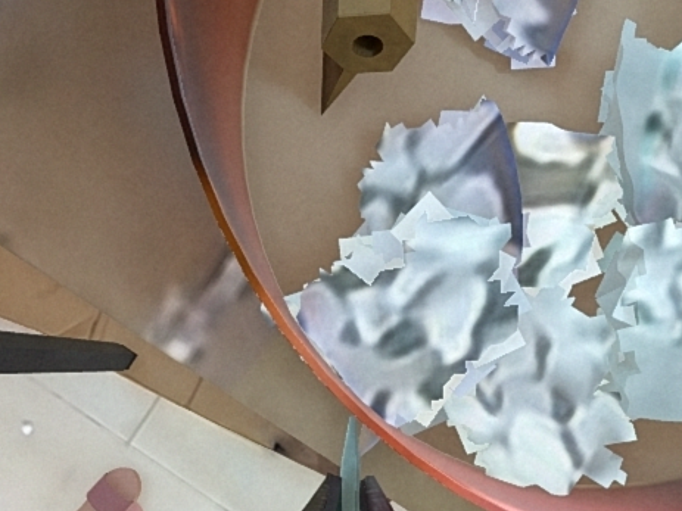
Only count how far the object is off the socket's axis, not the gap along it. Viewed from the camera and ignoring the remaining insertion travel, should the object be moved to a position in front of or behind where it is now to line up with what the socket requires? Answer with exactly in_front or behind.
behind
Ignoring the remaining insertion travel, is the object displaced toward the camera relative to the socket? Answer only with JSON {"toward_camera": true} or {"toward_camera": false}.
{"toward_camera": true}
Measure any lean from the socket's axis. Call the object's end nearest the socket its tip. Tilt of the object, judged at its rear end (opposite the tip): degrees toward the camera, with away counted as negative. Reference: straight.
-15°
